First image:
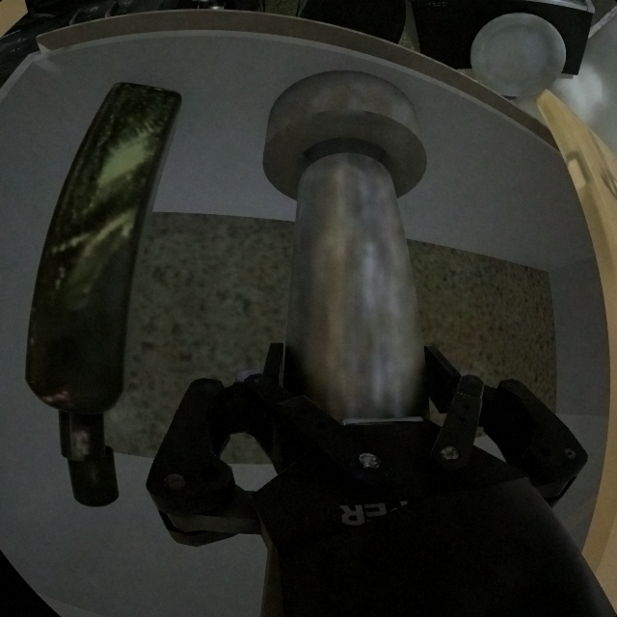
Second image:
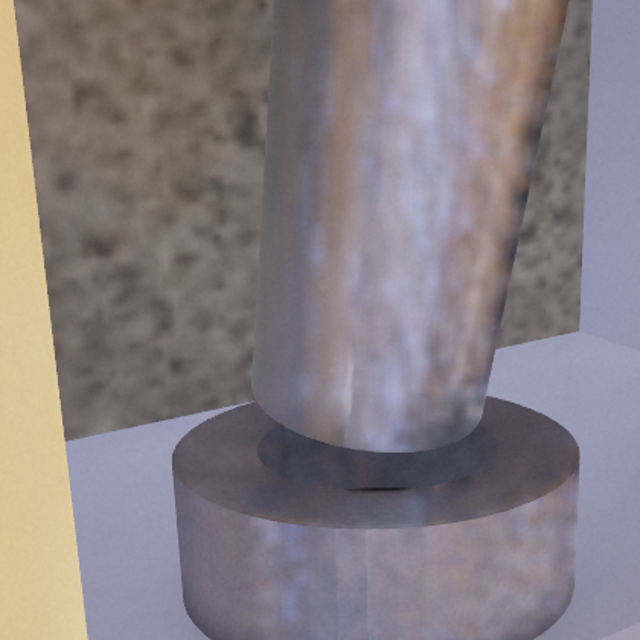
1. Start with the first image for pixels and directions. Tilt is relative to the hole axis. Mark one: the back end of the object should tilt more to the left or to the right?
left
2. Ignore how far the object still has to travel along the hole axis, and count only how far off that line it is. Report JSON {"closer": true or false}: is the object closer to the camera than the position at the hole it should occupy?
{"closer": false}
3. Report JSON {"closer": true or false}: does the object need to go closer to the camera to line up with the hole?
{"closer": true}
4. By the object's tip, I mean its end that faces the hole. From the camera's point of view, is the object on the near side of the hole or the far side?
The far side.
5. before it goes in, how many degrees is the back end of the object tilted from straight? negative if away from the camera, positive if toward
+11°
